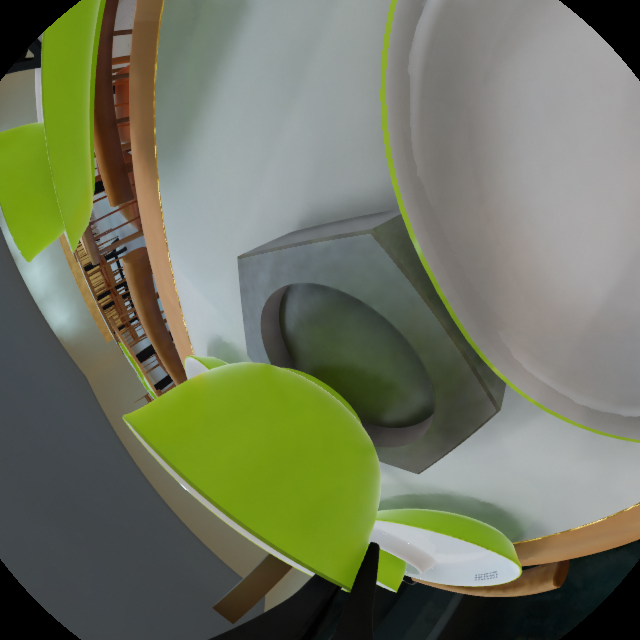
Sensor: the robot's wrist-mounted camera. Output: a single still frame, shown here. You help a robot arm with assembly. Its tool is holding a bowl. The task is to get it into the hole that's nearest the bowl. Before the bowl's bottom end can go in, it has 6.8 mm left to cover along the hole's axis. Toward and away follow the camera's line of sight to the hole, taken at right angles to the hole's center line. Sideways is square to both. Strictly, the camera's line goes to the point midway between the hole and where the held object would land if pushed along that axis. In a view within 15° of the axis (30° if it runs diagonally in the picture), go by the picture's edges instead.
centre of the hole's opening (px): [334, 378]
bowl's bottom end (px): [308, 414]
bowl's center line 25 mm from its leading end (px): [280, 451]
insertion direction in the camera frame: [0.60, -0.50, 0.62]
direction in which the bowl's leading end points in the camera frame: [0.49, -0.50, 0.71]
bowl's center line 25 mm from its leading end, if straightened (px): [275, 449]
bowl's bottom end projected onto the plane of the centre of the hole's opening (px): [316, 405]
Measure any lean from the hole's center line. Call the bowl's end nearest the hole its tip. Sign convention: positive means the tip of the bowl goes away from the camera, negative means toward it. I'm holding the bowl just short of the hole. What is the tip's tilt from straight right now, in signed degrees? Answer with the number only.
6
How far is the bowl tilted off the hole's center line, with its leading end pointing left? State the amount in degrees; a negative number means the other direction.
5
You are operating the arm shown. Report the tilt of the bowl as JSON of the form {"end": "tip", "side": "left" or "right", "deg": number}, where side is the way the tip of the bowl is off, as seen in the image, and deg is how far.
{"end": "tip", "side": "left", "deg": 5}
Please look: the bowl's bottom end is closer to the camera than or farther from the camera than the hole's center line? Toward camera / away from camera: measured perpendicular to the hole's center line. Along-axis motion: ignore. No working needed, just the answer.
farther
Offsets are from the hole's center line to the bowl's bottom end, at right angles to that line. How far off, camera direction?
30.8 mm too far from the camera.
